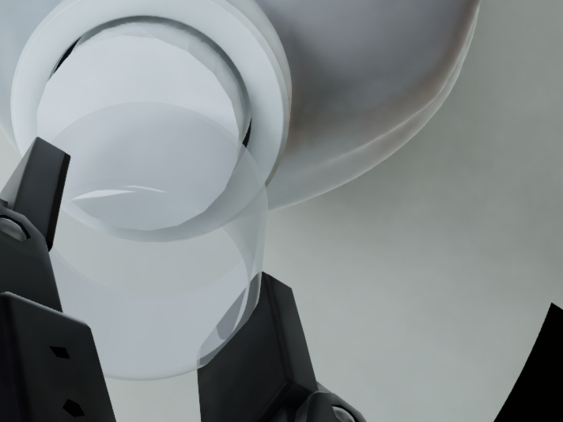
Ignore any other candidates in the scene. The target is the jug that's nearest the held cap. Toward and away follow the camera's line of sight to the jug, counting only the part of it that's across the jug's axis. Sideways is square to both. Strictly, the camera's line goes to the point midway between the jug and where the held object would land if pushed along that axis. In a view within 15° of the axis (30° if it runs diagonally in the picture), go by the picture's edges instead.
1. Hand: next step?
Tilt the held cap's back end 8° left and 7° closer to the camera, pivoting on its leading end. Shift the held cap 8 mm left and 9 mm closer to the camera. Then push it straight on.
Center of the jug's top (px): [136, 137]
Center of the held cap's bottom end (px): [148, 206]
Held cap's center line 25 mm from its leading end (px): [132, 285]
